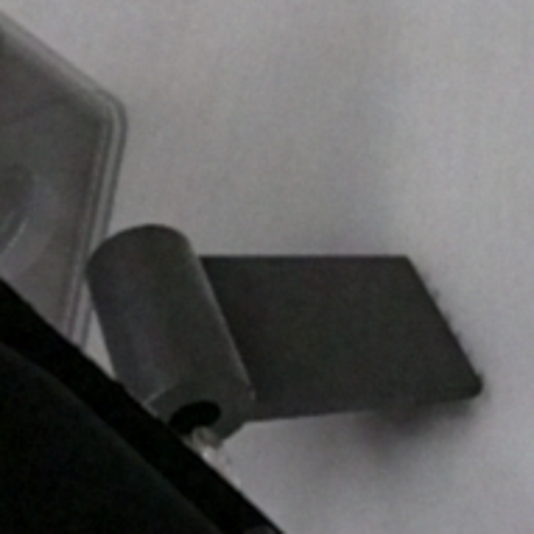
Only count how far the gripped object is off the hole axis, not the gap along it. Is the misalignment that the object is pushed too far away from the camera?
No
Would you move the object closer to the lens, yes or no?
No
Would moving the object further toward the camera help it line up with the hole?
No
